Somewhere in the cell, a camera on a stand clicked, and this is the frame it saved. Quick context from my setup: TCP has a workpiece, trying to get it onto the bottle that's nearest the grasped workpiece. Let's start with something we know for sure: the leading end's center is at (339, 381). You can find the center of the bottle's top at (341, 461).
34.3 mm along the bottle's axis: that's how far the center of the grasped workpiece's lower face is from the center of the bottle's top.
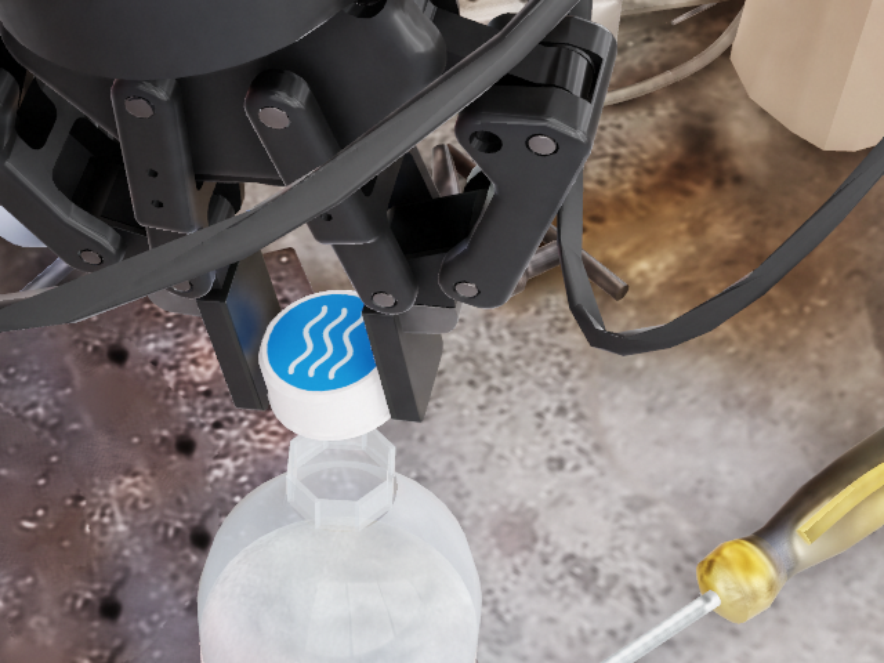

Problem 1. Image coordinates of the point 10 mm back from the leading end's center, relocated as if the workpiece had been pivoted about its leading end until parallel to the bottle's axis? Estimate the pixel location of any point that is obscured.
(339, 353)
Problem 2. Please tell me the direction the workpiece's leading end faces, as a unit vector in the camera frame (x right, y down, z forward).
[0.15, 0.62, 0.77]
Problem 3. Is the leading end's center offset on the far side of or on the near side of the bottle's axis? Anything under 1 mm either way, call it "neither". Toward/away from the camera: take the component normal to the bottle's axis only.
Near side
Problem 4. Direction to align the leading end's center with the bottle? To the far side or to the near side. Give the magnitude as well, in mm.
3.2 mm to the far side
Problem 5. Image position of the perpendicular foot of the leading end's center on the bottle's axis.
(340, 370)
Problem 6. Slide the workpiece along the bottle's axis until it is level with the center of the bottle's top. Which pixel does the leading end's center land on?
(340, 472)
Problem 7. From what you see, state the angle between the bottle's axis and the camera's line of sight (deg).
35
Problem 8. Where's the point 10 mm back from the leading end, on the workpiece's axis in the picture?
(331, 353)
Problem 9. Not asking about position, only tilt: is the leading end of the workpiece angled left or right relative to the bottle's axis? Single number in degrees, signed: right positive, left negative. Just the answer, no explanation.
11
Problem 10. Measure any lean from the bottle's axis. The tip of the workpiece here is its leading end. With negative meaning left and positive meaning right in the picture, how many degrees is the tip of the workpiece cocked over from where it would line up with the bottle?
11°
